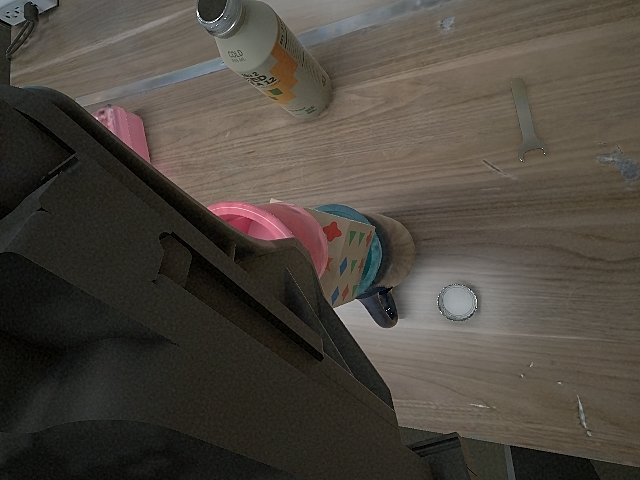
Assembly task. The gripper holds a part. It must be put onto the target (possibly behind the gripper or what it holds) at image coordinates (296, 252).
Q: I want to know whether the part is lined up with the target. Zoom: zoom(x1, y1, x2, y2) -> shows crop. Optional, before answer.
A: zoom(180, 130, 390, 340)
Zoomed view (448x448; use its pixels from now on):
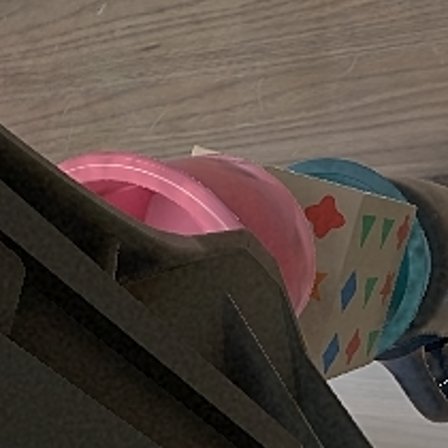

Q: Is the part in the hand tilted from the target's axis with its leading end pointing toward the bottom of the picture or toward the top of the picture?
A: up

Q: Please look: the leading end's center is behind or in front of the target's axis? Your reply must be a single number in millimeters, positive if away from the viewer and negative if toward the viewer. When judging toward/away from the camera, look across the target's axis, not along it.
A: -0.8

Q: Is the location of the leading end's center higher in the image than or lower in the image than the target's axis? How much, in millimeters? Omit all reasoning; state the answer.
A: higher, 3.5 mm
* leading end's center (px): (226, 249)
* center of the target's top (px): (248, 262)
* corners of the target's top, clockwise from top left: (192, 143), (366, 191), (309, 390), (145, 324)
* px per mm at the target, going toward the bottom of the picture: 3.5
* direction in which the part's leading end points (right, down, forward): [0.38, -0.29, 0.88]
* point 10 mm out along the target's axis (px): (232, 262)
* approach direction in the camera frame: [0.40, 0.03, 0.92]
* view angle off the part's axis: 34°
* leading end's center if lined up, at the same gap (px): (223, 262)
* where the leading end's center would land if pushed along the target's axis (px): (251, 250)
